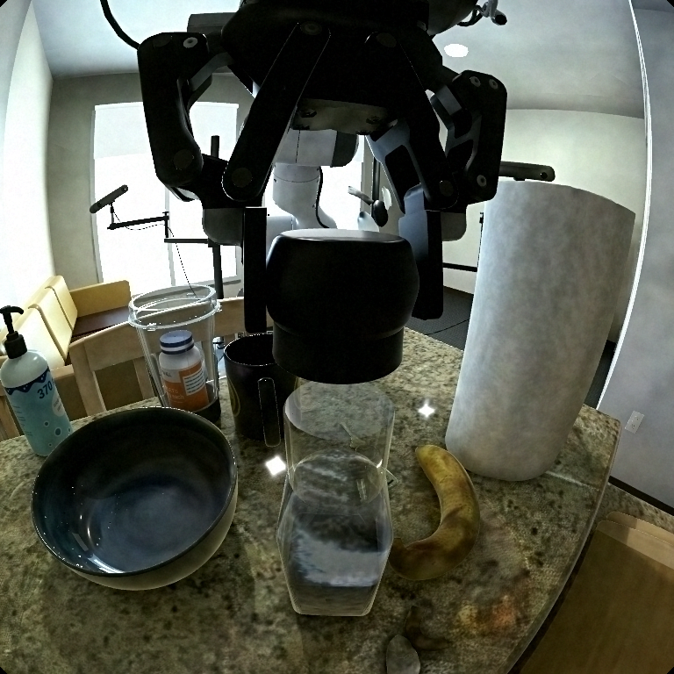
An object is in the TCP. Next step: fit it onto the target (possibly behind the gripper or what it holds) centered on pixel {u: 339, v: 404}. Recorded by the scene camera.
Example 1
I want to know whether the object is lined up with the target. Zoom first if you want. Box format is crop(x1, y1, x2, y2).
crop(90, 160, 440, 510)
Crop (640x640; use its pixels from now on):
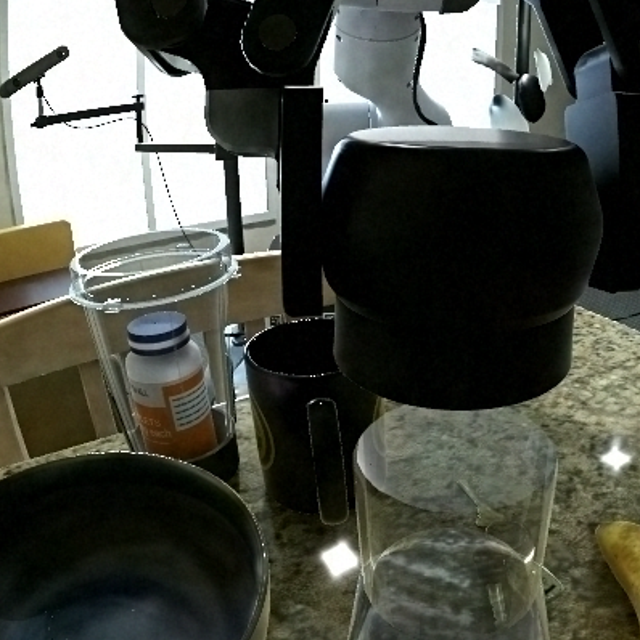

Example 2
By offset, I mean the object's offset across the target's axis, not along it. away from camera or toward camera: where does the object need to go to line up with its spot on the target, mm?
toward camera, 2.8 mm

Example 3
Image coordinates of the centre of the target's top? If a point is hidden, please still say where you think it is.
(455, 447)

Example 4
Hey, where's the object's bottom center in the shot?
(452, 348)

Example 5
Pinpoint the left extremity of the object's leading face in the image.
(335, 343)

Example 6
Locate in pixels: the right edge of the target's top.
(554, 449)

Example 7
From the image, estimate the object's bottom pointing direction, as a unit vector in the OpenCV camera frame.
[-0.04, 0.91, 0.40]

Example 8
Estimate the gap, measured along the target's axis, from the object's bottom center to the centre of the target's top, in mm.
22.3

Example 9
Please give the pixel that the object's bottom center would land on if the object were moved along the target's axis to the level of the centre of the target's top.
(450, 440)

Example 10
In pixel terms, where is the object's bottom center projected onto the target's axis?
(458, 354)
